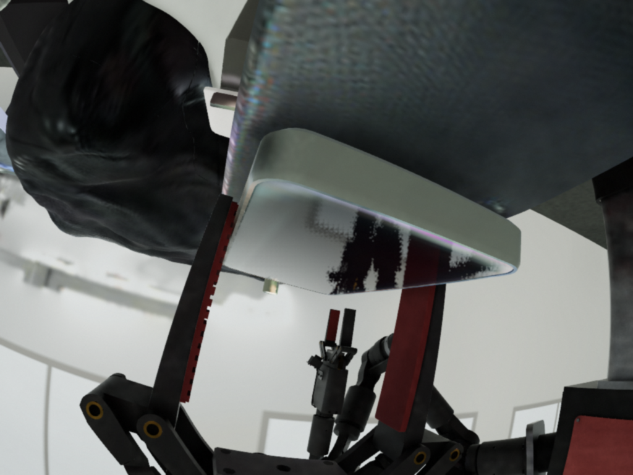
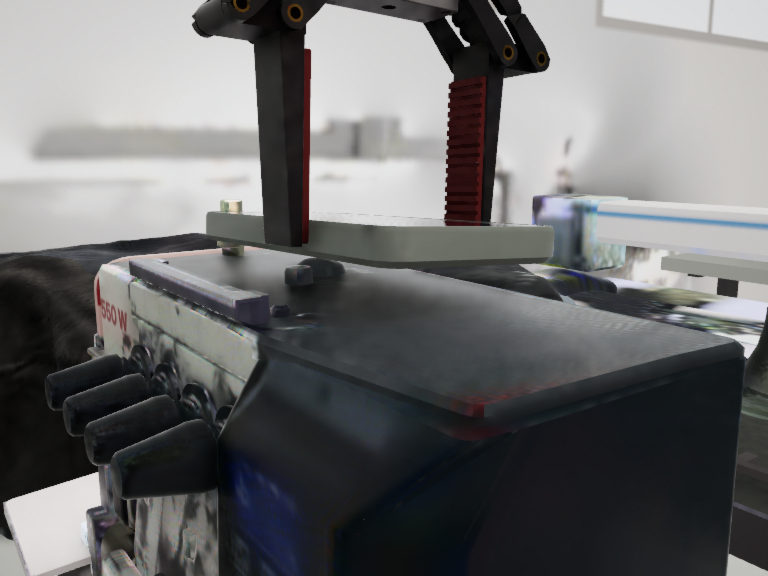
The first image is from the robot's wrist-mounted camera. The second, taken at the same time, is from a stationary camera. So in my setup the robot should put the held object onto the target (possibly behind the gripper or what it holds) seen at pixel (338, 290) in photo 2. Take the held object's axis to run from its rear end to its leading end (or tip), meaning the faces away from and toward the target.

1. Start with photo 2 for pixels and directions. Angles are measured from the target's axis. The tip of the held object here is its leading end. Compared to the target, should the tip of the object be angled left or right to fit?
Right.
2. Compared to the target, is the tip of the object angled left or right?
Left.
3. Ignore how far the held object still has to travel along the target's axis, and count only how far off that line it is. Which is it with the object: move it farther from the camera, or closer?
Move it closer to the camera, 9.3 mm.
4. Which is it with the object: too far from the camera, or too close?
Too far from the camera, 9.3 mm.
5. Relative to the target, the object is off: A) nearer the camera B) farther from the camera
B
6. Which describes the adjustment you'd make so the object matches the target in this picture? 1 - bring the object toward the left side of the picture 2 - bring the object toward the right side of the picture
1
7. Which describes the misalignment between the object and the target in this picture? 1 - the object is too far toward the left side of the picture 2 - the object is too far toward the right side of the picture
2
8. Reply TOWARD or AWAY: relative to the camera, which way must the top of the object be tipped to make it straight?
TOWARD
